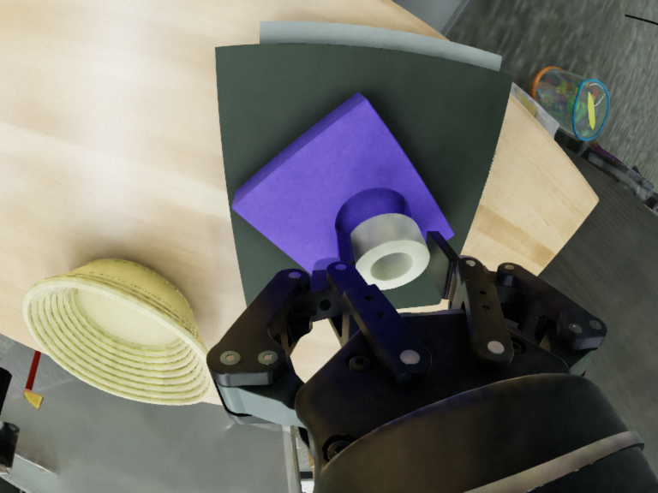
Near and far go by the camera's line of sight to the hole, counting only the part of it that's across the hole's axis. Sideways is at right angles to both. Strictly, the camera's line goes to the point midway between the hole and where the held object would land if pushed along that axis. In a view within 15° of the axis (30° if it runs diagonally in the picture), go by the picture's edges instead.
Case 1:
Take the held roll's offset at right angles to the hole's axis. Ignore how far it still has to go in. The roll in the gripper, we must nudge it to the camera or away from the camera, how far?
To the camera, 8.2 mm.
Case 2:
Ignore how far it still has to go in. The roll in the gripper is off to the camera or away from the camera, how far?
Away from the camera, 8.2 mm.
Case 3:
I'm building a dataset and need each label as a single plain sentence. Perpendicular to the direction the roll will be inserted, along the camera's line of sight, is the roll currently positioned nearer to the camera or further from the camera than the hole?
It is positioned further from the camera.
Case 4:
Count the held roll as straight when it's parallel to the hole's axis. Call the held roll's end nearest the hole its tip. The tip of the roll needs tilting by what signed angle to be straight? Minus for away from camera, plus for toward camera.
-9.4°
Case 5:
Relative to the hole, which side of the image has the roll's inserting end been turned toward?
Right
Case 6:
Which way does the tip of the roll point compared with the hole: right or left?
Right
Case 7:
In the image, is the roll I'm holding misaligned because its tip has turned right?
Yes
